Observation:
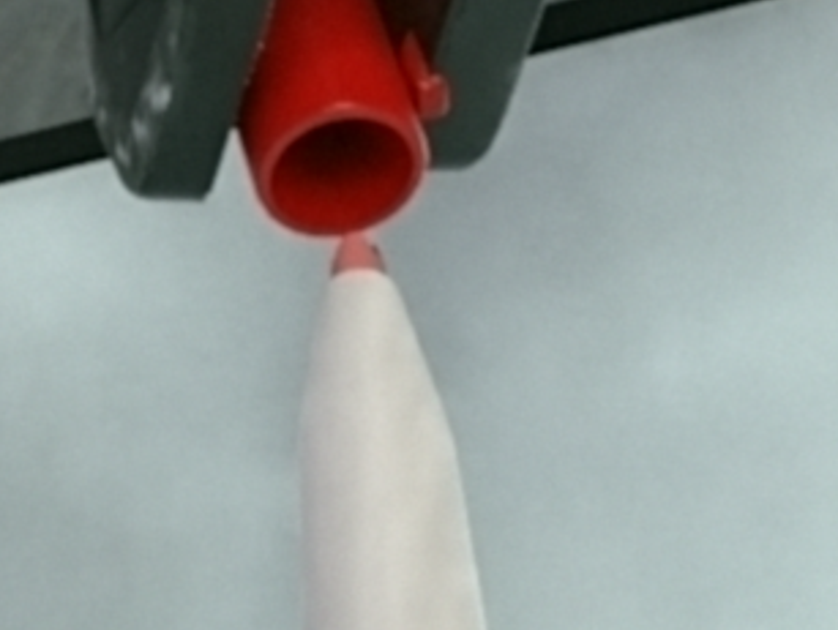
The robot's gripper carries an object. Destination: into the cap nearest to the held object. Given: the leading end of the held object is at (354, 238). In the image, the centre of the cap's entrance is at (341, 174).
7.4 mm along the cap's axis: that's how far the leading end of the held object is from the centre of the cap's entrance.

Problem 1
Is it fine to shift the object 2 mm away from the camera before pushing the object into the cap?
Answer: Not yet. Swing the object's rear end 9° right, pivoting on its leading end. Then make that move, and push it straight in.
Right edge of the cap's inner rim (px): (412, 151)
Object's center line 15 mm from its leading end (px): (376, 449)
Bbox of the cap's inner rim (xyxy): [269, 117, 414, 229]
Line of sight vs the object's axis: 46°
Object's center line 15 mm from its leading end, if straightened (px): (419, 436)
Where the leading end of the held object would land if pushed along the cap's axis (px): (326, 153)
